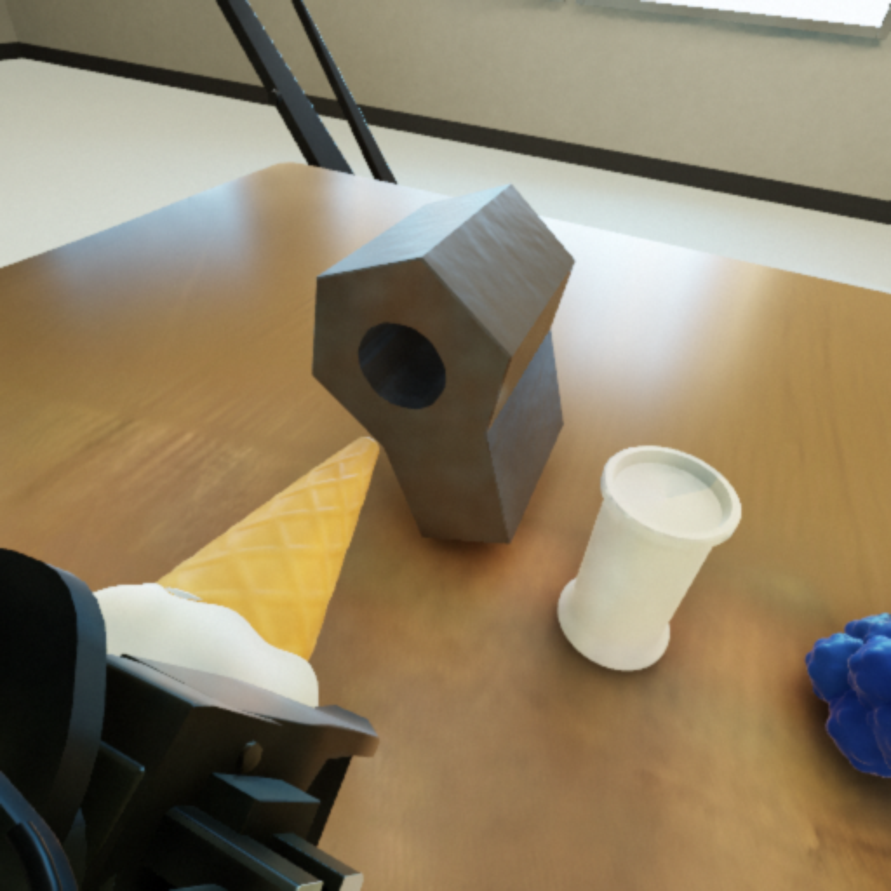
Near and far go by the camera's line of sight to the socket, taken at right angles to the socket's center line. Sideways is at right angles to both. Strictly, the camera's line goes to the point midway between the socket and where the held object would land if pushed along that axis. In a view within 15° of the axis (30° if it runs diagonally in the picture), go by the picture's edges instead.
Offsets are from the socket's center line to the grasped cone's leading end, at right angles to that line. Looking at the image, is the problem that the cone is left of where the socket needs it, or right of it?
It's right of it.

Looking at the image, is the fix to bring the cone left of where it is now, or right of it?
The fix is to bring it left.

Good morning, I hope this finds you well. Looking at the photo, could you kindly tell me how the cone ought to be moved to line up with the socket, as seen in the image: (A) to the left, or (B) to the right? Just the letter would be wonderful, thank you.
A

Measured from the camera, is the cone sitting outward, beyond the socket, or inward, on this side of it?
Outward

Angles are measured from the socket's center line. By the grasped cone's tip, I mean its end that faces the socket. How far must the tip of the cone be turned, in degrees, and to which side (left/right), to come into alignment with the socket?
3 degrees, right

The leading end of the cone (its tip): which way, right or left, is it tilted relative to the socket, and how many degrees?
Left, 3°

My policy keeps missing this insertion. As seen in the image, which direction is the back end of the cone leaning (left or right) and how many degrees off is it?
Right, 3 degrees

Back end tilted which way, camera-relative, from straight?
Away from the camera.
